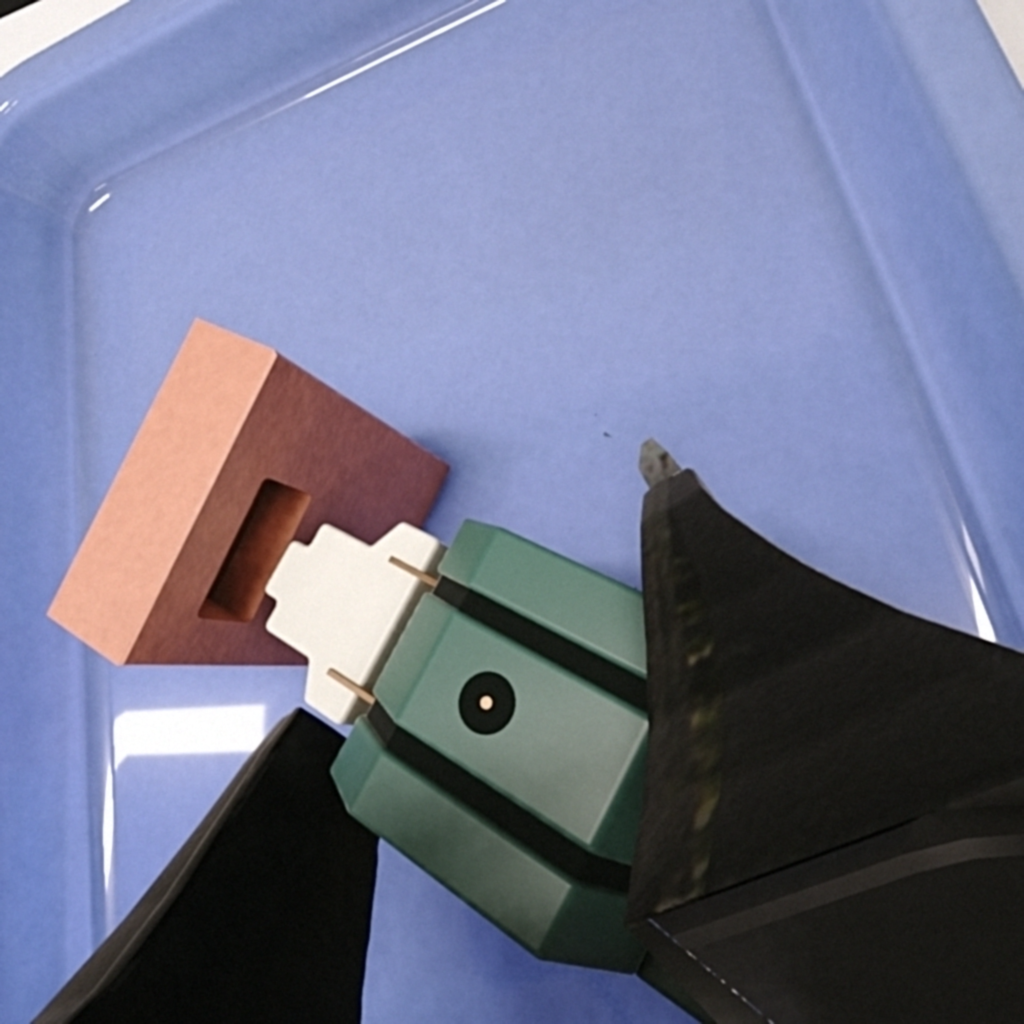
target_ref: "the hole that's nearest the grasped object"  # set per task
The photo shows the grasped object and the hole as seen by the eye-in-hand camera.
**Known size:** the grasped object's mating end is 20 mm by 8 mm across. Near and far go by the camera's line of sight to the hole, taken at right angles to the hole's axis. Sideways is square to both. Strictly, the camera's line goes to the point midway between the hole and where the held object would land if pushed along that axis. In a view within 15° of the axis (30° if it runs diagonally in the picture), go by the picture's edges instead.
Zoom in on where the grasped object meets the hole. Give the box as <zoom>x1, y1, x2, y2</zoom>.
<zoom>10, 200, 590, 780</zoom>
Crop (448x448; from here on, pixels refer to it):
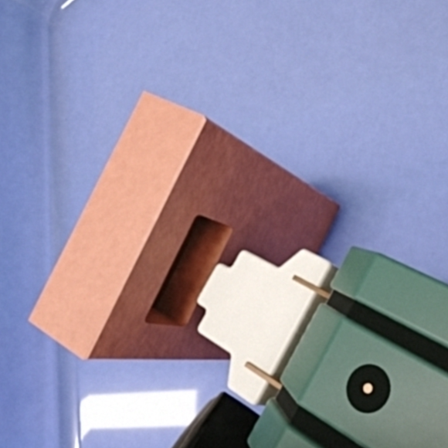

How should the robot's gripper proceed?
Swing the grasped object's rear end 5° away from the viewer, pivoting on its leading end. Turn it 5° anticlockwise, as seen from its rear end. Shift the grasped object 2.5 mm toward the viewer. Then push it straight in.

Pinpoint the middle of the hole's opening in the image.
[191, 272]

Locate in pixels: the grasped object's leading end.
[217, 285]

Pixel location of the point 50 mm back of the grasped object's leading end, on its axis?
[399, 393]

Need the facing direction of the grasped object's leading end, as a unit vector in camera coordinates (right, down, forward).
[-0.82, -0.36, 0.45]

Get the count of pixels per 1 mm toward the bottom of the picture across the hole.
4.5

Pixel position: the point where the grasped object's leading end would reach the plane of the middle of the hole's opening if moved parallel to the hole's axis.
[197, 274]
